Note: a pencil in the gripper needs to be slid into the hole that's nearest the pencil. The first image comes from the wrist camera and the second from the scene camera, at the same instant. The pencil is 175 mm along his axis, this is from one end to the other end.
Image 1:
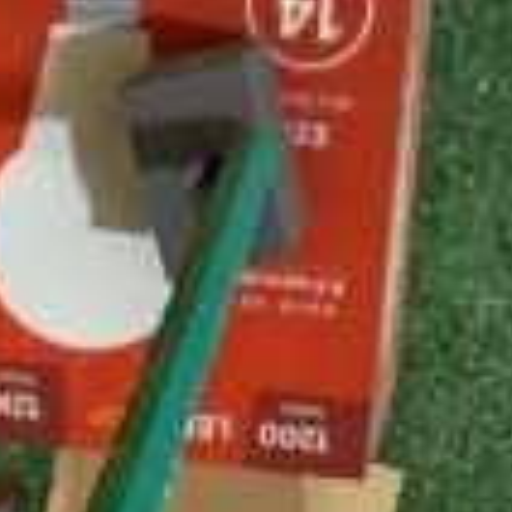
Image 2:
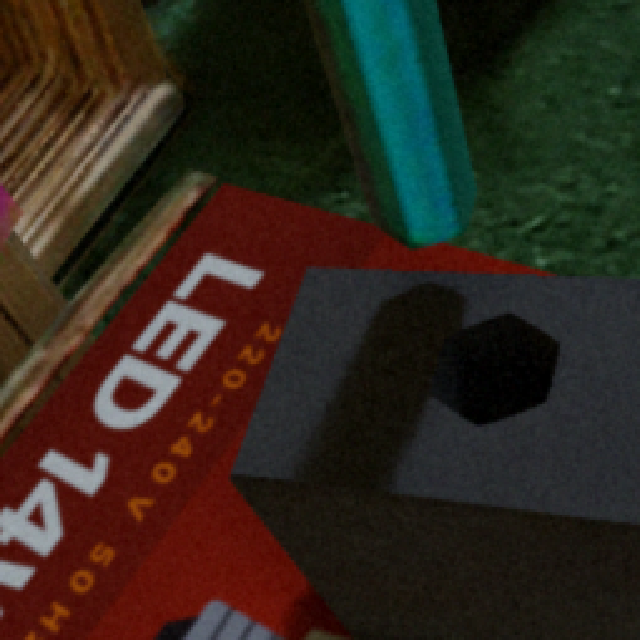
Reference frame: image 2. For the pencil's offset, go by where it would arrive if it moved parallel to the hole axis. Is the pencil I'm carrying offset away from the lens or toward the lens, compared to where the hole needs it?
It's offset away from the lens.

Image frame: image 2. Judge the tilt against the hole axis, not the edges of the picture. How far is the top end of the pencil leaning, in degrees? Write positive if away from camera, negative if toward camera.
-8°

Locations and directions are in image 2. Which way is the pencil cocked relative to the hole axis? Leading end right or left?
Left
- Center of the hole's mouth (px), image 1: (214, 188)
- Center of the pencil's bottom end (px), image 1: (252, 153)
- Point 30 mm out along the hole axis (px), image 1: (180, 231)
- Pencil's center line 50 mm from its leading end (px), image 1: (200, 298)
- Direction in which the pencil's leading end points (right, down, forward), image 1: [0.17, -0.42, 0.89]
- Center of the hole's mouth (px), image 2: (494, 368)
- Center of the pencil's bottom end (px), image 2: (425, 211)
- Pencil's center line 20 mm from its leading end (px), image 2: (375, 22)
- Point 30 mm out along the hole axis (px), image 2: (346, 77)
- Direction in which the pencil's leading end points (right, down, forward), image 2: [0.29, 0.61, 0.74]
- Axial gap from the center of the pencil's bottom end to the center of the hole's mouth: 7.3 mm
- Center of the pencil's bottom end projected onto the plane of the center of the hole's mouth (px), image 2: (456, 272)
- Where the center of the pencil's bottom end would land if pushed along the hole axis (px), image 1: (259, 144)

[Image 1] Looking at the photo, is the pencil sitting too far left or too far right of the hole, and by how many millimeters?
Too far right, 6.7 mm
